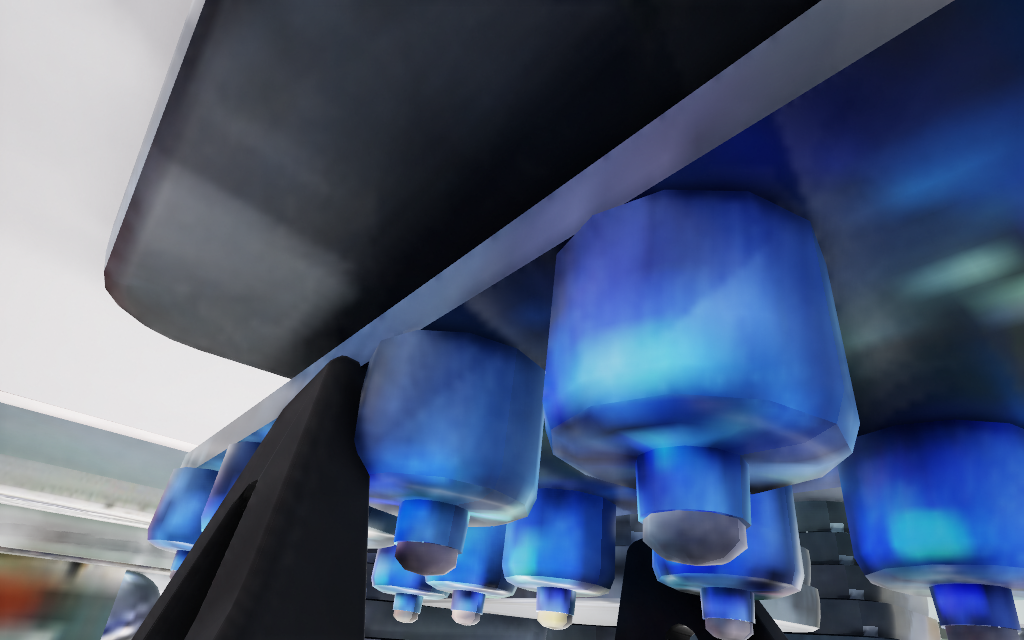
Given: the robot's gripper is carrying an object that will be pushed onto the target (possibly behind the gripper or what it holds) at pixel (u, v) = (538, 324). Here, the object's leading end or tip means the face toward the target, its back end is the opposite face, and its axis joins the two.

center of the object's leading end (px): [537, 418]
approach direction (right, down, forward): [0.06, -0.87, 0.50]
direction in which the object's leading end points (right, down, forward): [0.12, -0.85, 0.52]
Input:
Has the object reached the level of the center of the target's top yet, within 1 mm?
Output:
no
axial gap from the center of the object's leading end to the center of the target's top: 16.2 mm
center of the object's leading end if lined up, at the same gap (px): [533, 418]
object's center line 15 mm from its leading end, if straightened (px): [532, 522]
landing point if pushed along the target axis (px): [541, 324]
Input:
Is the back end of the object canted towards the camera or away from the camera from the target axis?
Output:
towards
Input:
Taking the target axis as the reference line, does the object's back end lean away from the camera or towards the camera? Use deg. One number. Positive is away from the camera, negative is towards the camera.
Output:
-2
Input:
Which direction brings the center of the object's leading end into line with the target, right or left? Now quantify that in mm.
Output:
0.6 mm left
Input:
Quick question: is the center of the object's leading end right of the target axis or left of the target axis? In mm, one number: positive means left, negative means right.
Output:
-0.6
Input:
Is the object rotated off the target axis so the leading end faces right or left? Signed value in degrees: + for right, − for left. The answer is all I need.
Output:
3
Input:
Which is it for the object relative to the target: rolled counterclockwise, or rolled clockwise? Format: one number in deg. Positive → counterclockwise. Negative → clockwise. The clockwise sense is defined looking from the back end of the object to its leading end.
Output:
0
